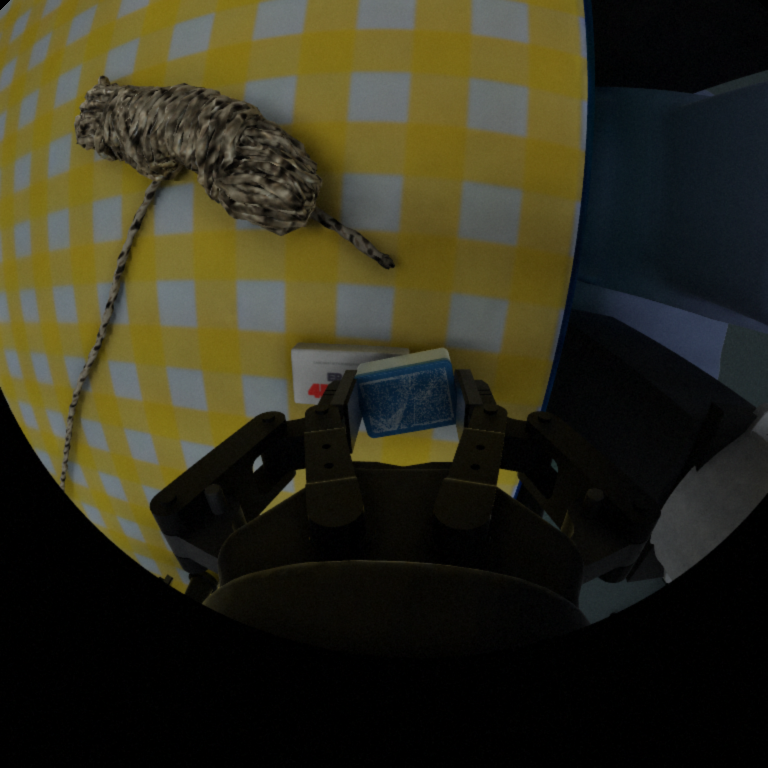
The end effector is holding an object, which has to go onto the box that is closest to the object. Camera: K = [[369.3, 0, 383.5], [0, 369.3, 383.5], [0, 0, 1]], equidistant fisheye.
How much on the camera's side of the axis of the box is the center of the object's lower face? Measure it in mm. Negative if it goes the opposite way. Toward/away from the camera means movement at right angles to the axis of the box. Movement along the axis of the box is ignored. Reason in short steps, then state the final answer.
Leading end at [408, 383], box at [348, 380]
Gap along the axis ≈ 6.1 mm
Pushed straight on, it lands at [408, 378]
Its miss has a component of 15.7 px toward the camera
Scale that way ≈ 1.85 px/mm
Offset = 15.7 / 1.85 = 8.5 mm
=> 8.5
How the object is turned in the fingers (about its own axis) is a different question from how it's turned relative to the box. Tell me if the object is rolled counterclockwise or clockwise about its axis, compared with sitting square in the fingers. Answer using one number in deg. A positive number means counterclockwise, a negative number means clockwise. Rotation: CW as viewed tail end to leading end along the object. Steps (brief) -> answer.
Across its leading end, its midline runs from [365, 391] to [451, 375]
Square in the fingers, that would run from [364, 384] to [452, 383]
So it's rolled about 11° counterclockwise
=> 11
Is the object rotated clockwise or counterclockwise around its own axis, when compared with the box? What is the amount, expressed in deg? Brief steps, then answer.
Across its leading end, its midline runs from [365, 391] to [451, 375]
Matched to the box, that would run from [364, 381] to [452, 386]
So it's rolled about 15° counterclockwise
=> 15° counterclockwise
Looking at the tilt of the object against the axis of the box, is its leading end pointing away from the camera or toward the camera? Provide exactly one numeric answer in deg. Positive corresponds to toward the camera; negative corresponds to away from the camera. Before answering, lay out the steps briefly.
If it were straight, the object would be seen about 24° from end-on
It's seen about 24° from end-on
Its tail end leans 24 - 24 = 0°
=> 0
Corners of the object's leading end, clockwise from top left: [357, 363], [446, 345], [456, 403], [373, 418]
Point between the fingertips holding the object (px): [408, 393]
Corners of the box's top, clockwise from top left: [289, 348], [409, 354], [406, 412], [293, 404]
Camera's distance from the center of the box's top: 18.5 cm
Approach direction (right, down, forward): [0.08, -0.40, 0.91]
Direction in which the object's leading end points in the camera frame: [0.07, -0.41, 0.91]
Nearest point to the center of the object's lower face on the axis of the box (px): [346, 385]
